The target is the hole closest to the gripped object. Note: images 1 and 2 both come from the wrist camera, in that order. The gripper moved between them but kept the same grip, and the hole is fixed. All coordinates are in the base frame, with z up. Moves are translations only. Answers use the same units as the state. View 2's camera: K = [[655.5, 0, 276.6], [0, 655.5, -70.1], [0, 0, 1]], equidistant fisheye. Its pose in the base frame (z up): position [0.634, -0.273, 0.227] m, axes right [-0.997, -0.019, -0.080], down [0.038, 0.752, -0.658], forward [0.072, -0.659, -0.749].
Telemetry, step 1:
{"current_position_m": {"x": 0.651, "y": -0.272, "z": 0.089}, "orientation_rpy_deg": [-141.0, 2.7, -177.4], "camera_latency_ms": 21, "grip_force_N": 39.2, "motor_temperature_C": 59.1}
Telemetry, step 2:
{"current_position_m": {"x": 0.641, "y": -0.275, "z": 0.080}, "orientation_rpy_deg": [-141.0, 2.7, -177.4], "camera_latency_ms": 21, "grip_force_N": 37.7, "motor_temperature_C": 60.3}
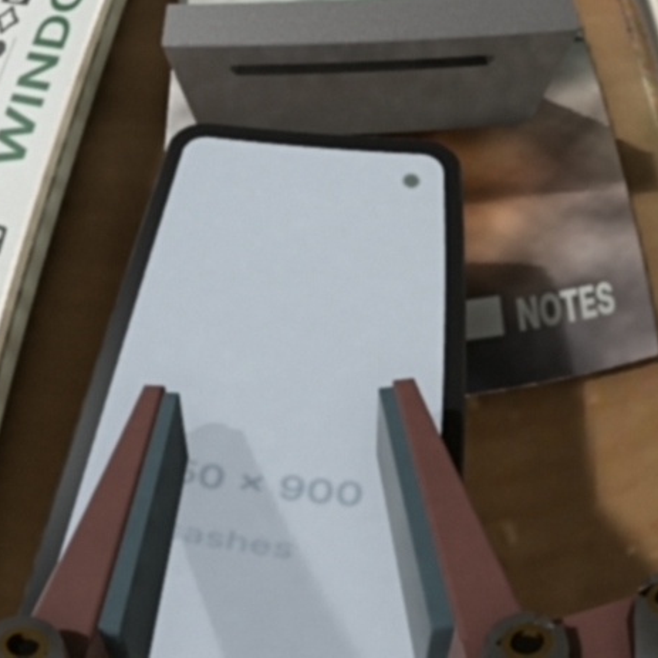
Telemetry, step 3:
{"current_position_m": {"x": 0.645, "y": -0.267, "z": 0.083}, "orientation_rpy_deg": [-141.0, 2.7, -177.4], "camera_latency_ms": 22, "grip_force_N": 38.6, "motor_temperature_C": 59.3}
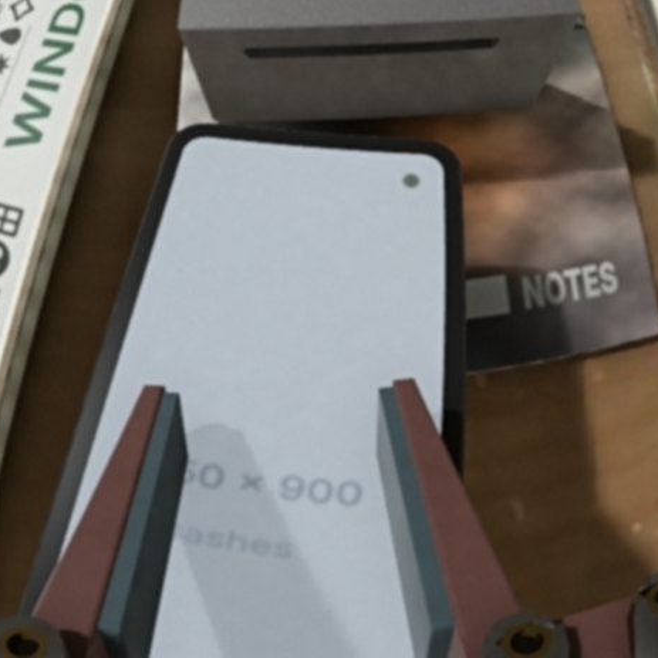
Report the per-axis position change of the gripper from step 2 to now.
{"x": 0.004, "y": 0.008, "z": 0.003}
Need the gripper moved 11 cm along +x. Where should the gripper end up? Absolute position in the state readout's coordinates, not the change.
{"x": 0.755, "y": -0.267, "z": 0.083}
